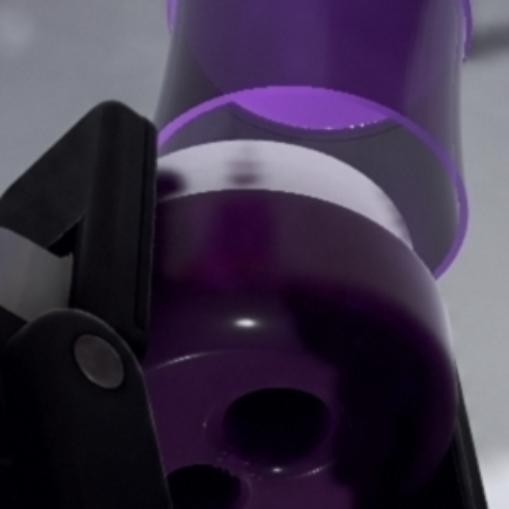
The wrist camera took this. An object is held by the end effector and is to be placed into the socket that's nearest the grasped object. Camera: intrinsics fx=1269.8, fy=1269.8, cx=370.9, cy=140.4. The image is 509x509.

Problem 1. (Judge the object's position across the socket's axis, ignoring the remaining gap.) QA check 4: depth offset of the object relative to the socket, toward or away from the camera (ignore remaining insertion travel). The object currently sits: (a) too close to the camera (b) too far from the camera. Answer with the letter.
a
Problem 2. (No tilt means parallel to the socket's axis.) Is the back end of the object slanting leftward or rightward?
It slants rightward.
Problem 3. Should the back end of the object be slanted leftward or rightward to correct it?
It should be slanted leftward.
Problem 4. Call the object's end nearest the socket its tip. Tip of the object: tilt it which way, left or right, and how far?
5° to the right
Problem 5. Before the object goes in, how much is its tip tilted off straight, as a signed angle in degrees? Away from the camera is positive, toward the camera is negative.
+5°
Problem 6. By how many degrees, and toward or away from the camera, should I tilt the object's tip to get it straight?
5 degrees, toward the camera.
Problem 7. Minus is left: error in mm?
-5.5 mm
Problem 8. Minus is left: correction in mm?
5.5 mm
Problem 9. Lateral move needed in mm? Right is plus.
5.5 mm
